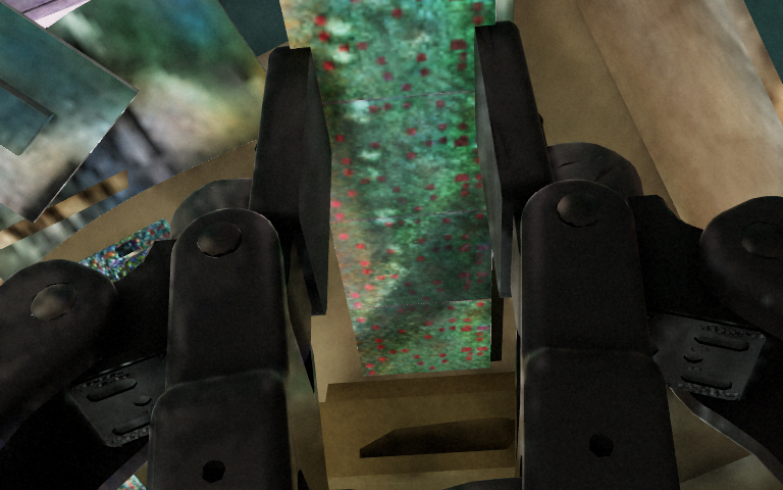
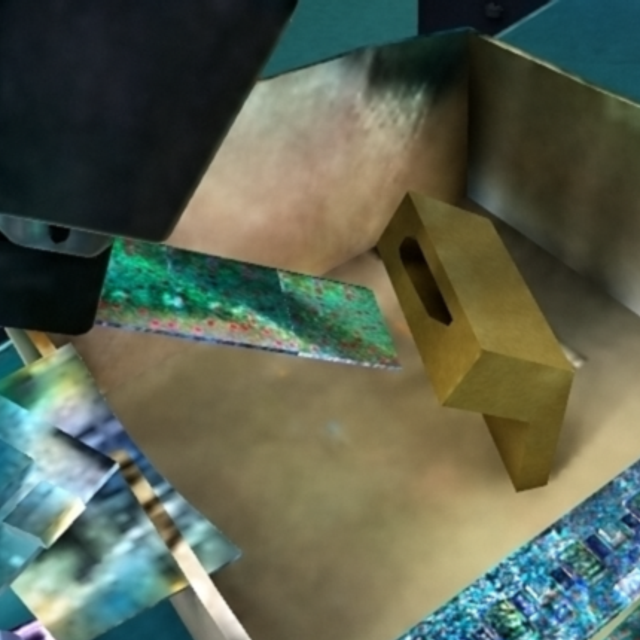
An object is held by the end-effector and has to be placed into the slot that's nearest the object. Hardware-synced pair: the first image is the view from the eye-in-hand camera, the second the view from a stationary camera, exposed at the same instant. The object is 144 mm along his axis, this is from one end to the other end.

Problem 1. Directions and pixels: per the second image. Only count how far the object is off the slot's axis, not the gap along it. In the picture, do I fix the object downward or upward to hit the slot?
Fix it upward in the picture.

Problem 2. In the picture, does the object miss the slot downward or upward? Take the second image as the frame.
It misses downward in the picture.

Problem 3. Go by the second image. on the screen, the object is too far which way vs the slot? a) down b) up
a

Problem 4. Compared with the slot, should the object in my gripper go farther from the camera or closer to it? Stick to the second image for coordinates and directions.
It should go closer to the camera.

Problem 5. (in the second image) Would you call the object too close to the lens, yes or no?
No

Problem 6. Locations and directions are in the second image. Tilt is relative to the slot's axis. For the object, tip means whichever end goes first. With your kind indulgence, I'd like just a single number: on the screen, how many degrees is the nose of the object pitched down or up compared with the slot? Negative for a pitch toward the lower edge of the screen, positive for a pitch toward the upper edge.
+3°

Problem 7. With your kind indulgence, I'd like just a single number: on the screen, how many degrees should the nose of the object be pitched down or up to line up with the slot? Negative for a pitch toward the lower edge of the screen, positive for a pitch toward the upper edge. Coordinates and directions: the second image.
-3°
